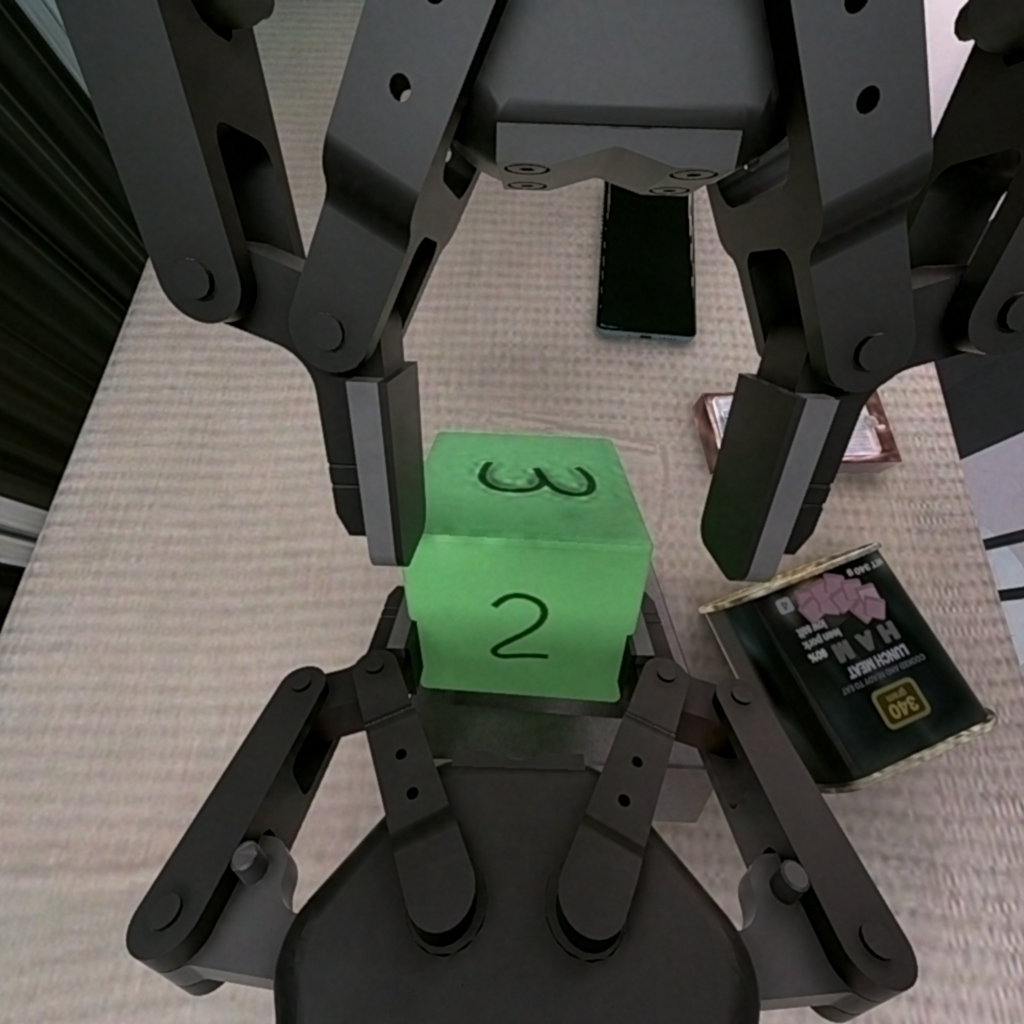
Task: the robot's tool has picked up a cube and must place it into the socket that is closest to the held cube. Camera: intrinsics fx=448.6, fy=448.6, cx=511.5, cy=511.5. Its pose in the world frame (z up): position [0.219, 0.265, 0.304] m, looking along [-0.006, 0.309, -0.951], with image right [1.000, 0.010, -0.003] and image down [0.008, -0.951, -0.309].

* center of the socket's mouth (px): [537, 634]
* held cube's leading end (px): [519, 620]
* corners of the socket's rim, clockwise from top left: [466, 573], [608, 577], [638, 718], [440, 711]
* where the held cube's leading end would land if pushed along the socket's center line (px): [519, 645]
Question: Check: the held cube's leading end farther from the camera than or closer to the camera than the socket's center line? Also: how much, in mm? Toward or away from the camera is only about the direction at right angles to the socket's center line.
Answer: 6.9 mm closer
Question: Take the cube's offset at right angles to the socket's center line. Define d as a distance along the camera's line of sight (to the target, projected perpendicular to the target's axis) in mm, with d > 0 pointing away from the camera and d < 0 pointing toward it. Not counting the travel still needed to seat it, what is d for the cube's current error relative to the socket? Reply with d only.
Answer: -6.9
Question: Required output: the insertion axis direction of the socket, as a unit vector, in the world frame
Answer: [0.00, -0.62, -0.78]
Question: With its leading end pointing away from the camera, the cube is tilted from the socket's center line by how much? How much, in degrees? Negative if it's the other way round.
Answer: -1
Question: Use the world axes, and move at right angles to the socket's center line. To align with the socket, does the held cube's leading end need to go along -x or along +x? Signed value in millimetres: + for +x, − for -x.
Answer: +8.5
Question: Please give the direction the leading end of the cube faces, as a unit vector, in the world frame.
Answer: [0.00, -0.63, -0.78]
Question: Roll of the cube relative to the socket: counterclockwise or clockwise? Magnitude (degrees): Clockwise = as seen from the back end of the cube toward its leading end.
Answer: 1 deg counterclockwise
